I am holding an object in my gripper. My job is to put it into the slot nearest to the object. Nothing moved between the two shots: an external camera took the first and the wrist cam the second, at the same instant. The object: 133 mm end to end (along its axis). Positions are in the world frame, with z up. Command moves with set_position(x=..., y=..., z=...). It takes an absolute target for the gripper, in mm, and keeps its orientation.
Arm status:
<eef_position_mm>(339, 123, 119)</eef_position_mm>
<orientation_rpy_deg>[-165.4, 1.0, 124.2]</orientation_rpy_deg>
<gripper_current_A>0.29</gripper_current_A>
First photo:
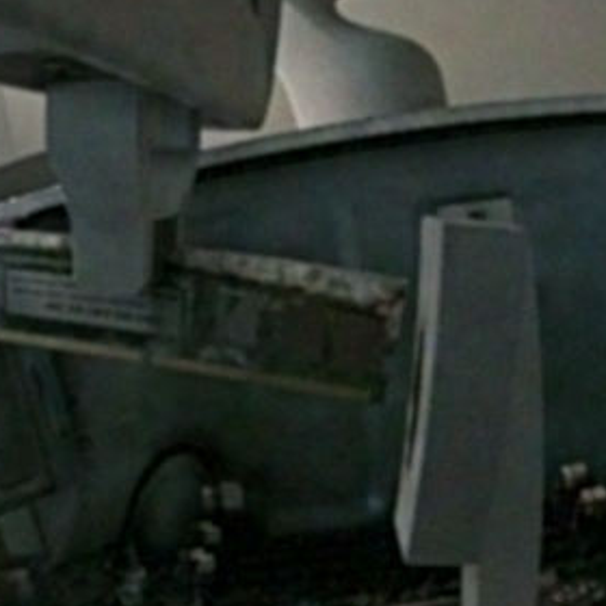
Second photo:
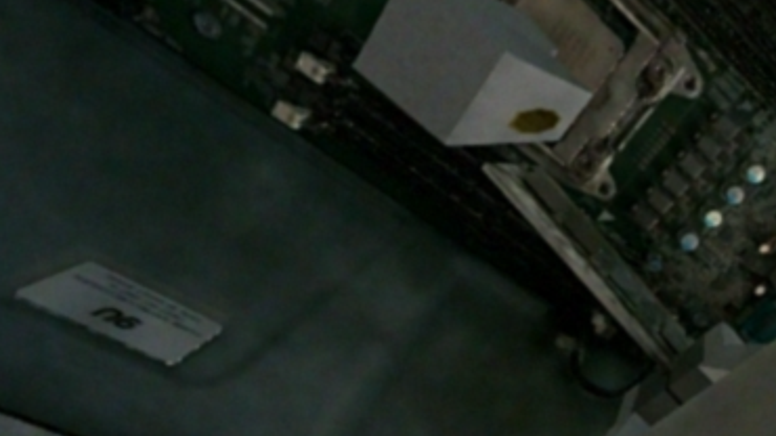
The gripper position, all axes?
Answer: (339, 123, 119)

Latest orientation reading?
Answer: [-165.4, 1.0, 124.2]
